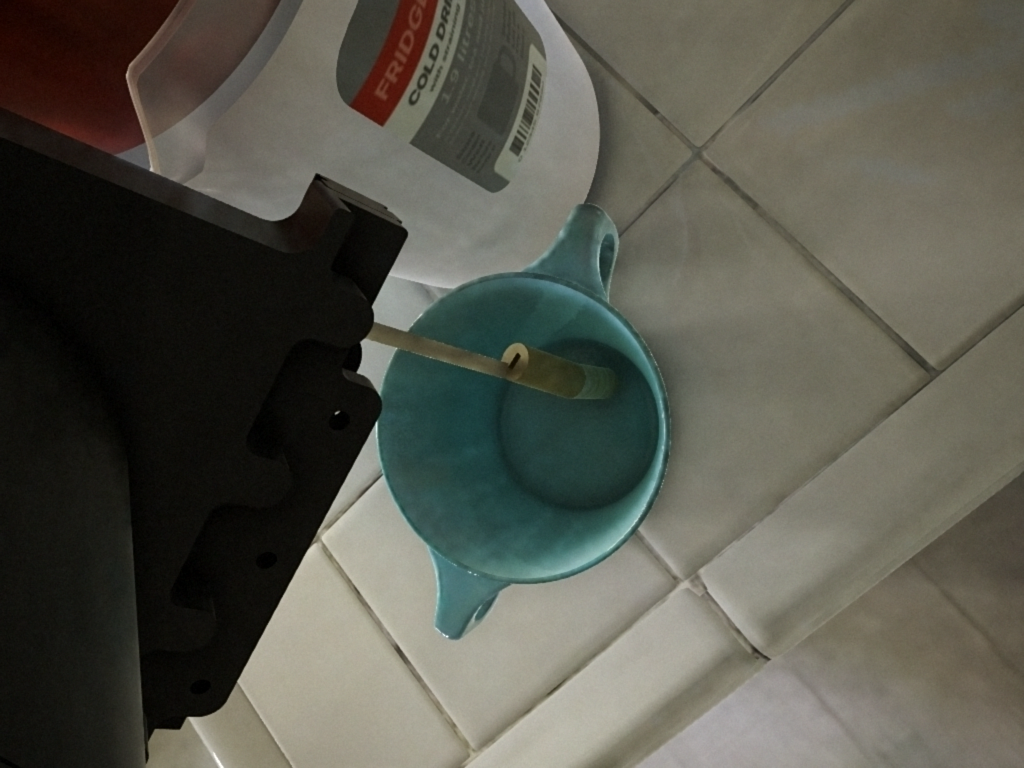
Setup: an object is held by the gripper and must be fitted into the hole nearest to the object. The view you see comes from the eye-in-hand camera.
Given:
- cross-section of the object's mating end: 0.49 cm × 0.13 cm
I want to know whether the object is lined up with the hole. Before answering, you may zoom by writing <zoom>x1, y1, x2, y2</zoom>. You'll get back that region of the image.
<zoom>420, 300, 550, 430</zoom>
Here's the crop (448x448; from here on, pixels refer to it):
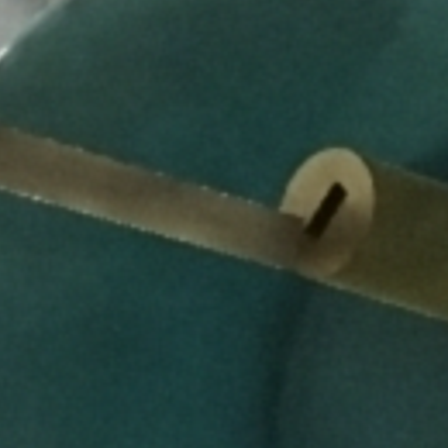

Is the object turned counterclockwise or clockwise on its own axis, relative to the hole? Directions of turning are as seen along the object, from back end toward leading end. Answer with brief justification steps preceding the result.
Across its leading end, its midline runs from [285, 270] to [300, 217]
Matched to the hole, that would run from [278, 266] to [307, 221]
So it's rolled about 22° counterclockwise
Final answer: counterclockwise

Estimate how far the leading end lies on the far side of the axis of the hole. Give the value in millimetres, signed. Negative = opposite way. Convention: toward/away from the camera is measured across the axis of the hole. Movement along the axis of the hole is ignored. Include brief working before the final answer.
Leading end at [292, 243], hole at [325, 212]
Gap along the axis ≈ 0.1 mm
Pushed straight in, it lands at [293, 243]
Its miss has a component of 20.7 px away from the camera
Scale that way ≈ 7.74 px/mm
Offset = 20.7 / 7.74 = 2.7 mm
Final answer: 2.7

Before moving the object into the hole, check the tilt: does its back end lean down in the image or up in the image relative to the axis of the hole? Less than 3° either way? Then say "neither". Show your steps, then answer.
Leading end at [292, 243]
20 mm back along its center line: [130, 195]
If it were straight, that would be at [125, 190]
The difference has a component of 3.1 px down in the image
At about 11.99 px/mm, that's 3.1 / 11.99 = 0.3 mm
Its back end leans asin(0.3 / 20) = 1° that way, so its leading end points up in the image
Final answer: neither

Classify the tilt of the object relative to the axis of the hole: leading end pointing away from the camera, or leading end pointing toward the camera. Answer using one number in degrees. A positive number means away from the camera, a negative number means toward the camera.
2

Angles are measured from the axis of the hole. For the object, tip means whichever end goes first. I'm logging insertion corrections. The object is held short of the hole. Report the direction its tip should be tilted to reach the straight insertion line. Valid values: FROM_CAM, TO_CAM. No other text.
TO_CAM

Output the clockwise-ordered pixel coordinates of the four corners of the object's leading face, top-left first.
[295, 215], [305, 218], [290, 271], [280, 268]

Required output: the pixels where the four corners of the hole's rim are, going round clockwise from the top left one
[336, 179], [348, 192], [314, 246], [301, 232]

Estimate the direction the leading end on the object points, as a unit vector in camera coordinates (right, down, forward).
[0.67, 0.19, 0.72]

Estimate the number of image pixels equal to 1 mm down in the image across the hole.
11.4

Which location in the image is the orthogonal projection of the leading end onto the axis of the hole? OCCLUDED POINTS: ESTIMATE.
[324, 212]
